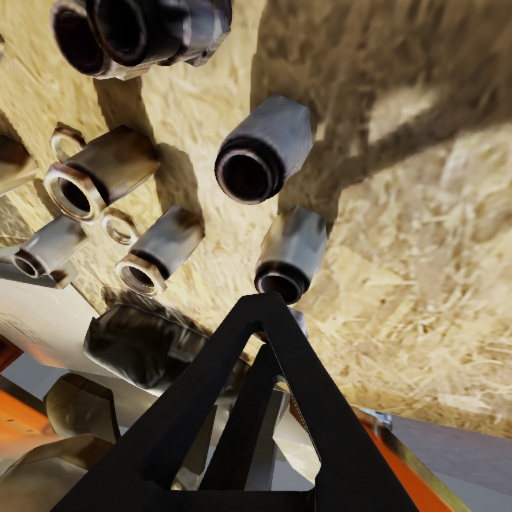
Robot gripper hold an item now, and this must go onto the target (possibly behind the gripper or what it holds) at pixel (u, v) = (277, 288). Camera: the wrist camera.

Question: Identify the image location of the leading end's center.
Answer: [274, 320]

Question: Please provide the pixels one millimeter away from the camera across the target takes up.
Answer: 1.5

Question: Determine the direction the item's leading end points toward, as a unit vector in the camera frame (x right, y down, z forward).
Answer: [0.33, -0.67, 0.66]

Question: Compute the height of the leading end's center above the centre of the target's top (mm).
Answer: 14.1

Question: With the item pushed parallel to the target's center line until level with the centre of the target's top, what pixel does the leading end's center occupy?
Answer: [284, 294]

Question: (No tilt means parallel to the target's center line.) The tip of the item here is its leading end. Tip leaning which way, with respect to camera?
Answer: Toward the camera.

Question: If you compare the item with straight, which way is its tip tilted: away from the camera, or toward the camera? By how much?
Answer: Toward the camera, 3.0 degrees

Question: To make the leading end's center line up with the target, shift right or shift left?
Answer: Left

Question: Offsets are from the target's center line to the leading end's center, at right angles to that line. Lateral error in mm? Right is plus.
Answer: 3.6 mm
